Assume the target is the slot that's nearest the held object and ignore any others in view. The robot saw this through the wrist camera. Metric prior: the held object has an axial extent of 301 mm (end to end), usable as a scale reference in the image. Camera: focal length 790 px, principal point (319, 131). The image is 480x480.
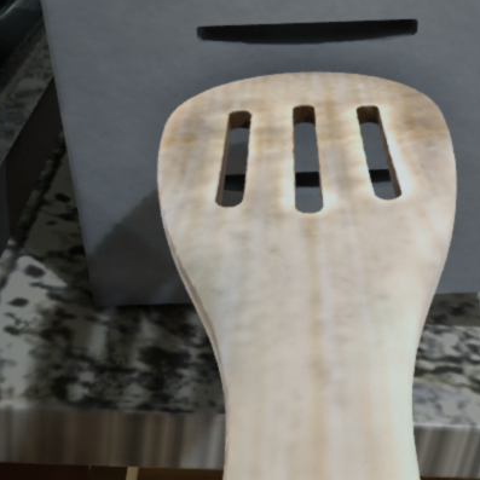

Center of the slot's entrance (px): (307, 35)
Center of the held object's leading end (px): (302, 78)
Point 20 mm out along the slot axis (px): (308, 60)
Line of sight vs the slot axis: 17°
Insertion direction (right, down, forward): [-0.02, -0.40, 0.91]
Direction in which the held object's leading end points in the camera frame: [-0.03, -0.38, 0.92]
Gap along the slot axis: 14 mm
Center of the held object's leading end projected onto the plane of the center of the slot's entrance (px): (302, 59)
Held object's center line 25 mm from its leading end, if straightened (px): (302, 117)
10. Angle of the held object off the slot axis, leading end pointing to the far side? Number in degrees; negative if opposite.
+1
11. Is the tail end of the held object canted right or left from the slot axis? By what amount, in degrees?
1° right
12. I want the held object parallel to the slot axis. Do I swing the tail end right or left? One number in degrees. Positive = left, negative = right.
+1
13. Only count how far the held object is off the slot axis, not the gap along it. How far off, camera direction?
7 mm too far from the camera.
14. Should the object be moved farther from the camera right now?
No
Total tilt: 2°
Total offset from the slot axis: 7 mm
